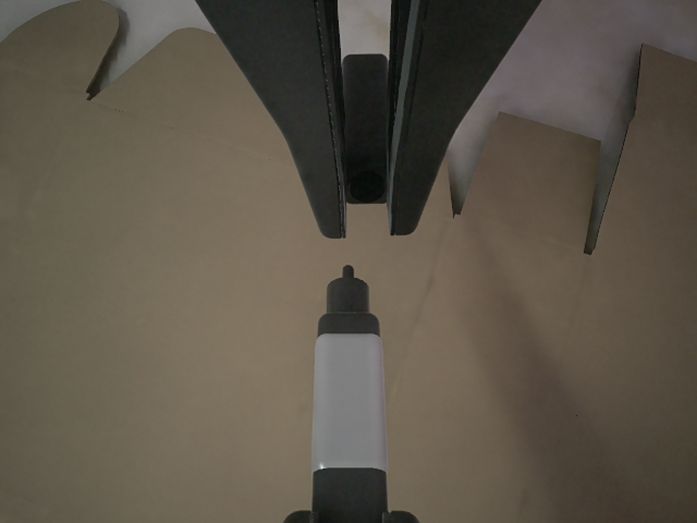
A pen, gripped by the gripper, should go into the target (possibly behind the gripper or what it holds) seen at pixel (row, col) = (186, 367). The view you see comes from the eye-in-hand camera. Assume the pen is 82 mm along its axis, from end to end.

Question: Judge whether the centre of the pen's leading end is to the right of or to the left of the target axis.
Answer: left
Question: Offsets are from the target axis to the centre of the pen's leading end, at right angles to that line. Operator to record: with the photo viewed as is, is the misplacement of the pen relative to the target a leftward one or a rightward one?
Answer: Leftward
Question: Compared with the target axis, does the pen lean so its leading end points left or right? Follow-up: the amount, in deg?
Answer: 0.4° left
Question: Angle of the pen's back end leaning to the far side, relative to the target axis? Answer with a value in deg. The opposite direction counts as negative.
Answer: -6.9
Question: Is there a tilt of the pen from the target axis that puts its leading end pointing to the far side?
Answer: yes
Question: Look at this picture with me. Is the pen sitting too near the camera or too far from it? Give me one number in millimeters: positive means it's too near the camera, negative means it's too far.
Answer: -3.5 mm
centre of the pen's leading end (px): (348,266)
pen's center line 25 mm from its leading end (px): (348,362)
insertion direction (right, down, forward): [0.00, -0.84, 0.54]
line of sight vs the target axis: 50.3°
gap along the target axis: 20.2 mm
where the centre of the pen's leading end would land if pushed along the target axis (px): (348,196)
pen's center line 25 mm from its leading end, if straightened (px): (348,369)
